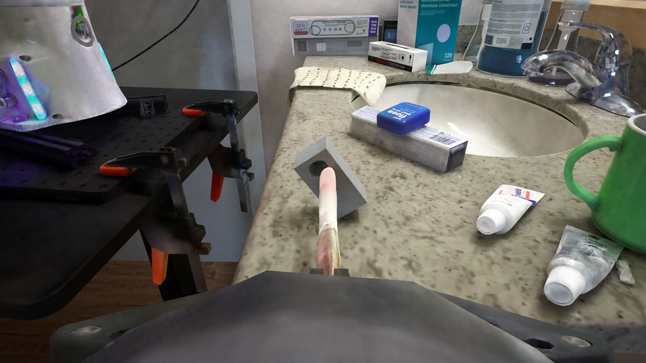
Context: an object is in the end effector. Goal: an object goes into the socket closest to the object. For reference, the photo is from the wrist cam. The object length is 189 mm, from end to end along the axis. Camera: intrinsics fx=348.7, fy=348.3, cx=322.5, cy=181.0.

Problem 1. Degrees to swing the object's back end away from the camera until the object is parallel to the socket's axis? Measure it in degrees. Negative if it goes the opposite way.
-1
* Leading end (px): x=327, y=170
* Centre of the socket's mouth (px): x=318, y=168
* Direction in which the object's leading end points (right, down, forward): [0.01, -0.51, 0.86]
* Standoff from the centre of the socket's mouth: 1 mm
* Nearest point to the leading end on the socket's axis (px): x=318, y=169
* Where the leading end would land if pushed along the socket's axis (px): x=327, y=169
